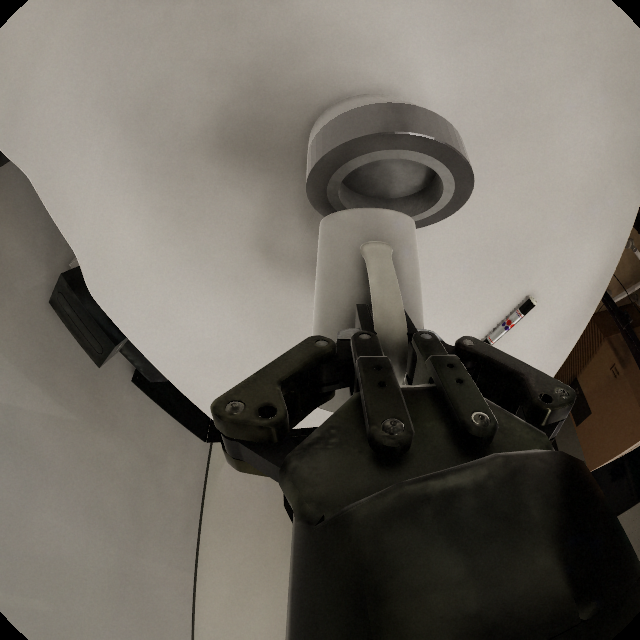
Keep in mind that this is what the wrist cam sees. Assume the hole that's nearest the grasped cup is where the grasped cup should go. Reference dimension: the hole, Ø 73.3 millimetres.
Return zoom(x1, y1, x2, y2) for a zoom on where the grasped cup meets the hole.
zoom(270, 120, 540, 390)
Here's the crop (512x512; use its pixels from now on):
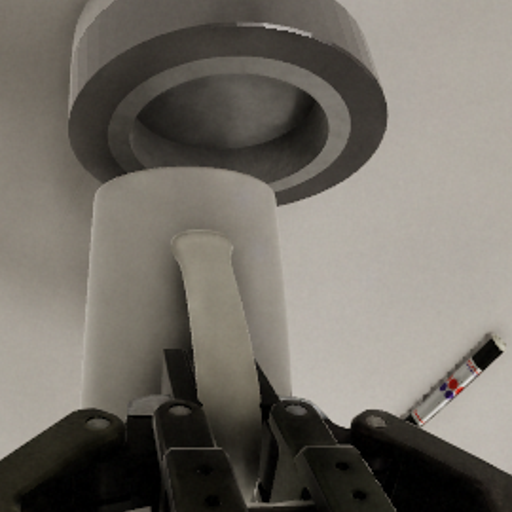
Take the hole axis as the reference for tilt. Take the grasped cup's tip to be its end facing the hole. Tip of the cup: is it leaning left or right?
Right.
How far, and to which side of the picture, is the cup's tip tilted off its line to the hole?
2° to the right
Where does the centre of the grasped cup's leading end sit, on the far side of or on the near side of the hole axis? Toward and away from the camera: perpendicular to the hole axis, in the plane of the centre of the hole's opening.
far side
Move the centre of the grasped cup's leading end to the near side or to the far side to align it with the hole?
near side
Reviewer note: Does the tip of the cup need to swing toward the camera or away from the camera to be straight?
The tip needs to swing 12° away from the camera.
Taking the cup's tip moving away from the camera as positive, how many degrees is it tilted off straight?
-12°
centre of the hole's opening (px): (230, 139)
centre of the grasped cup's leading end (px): (184, 197)
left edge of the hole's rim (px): (130, 147)
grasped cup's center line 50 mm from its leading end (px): (186, 324)
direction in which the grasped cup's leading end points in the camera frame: [0.01, -1.00, -0.01]
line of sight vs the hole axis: 55 degrees
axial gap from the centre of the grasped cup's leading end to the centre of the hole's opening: 12 mm
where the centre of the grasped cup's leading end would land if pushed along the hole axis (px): (183, 171)
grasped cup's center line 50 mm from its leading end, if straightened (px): (190, 319)
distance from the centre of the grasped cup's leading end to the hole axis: 28 mm
